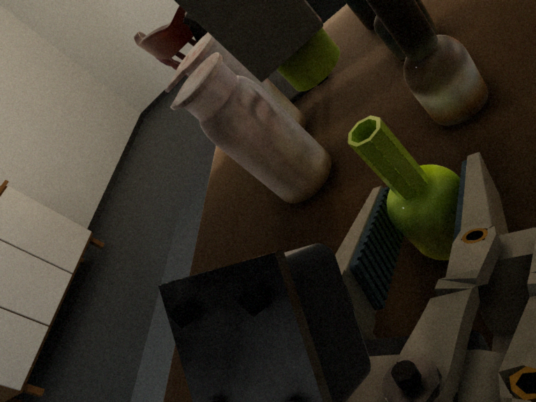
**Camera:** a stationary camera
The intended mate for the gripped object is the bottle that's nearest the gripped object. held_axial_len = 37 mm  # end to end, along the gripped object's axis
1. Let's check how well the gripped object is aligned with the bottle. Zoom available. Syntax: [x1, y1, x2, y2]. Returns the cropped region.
[290, 40, 430, 180]
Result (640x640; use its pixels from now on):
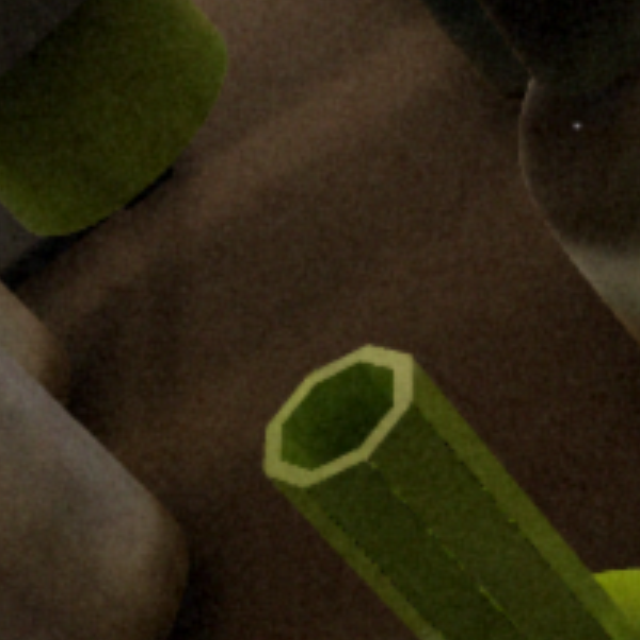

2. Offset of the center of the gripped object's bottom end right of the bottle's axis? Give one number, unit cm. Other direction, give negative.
0.18

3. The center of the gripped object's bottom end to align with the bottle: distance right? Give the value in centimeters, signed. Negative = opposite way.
-0.18

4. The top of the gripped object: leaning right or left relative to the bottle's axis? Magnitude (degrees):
0°
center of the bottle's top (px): [335, 415]
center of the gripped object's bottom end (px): [127, 140]
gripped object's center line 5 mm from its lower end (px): [77, 85]
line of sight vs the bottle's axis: 57°
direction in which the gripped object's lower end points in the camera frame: [0.69, 0.54, 0.49]
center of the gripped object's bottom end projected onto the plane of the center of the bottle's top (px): [356, 399]
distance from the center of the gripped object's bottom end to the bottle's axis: 0.18 cm
